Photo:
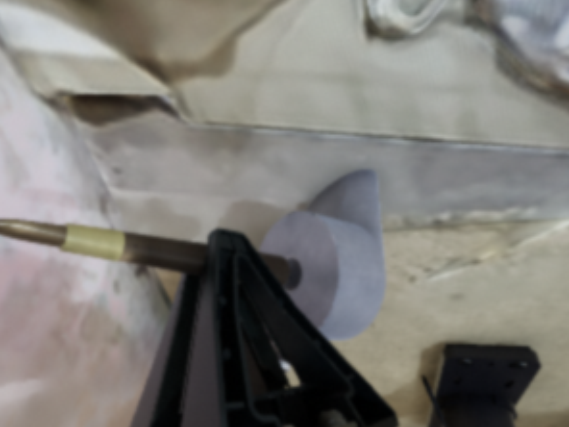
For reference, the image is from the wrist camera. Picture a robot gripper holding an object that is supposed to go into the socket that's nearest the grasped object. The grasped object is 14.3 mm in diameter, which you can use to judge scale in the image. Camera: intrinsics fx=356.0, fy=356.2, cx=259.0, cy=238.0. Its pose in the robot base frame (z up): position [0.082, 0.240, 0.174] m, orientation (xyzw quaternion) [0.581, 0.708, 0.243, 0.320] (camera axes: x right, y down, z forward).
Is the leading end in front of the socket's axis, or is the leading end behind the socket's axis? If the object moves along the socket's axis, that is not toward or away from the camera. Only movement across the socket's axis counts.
in front

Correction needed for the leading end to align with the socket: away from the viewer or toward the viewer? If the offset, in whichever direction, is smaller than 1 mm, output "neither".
away

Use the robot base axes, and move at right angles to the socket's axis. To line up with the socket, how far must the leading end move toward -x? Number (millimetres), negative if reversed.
-3.8

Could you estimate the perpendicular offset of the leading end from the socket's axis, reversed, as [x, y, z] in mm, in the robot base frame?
[3.8, -3.1, -2.2]

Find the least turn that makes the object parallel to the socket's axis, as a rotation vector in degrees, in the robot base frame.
[3, 2, 6]

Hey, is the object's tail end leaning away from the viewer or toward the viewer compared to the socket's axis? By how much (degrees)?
6.4 degrees toward

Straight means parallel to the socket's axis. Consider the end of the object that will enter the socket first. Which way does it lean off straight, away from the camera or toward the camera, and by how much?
Away from the camera, 6.4°
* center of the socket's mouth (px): x=290, y=274
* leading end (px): x=279, y=272
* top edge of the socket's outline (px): x=292, y=257
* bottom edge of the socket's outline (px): x=288, y=290
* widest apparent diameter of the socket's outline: 33 px
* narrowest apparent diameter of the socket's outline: 21 px
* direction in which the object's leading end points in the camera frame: [0.74, 0.17, 0.65]
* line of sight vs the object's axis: 44.9 degrees
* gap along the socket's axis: 10.9 mm
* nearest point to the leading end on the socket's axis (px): x=272, y=272
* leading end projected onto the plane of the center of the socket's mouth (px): x=298, y=274
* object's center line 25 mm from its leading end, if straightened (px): x=230, y=266
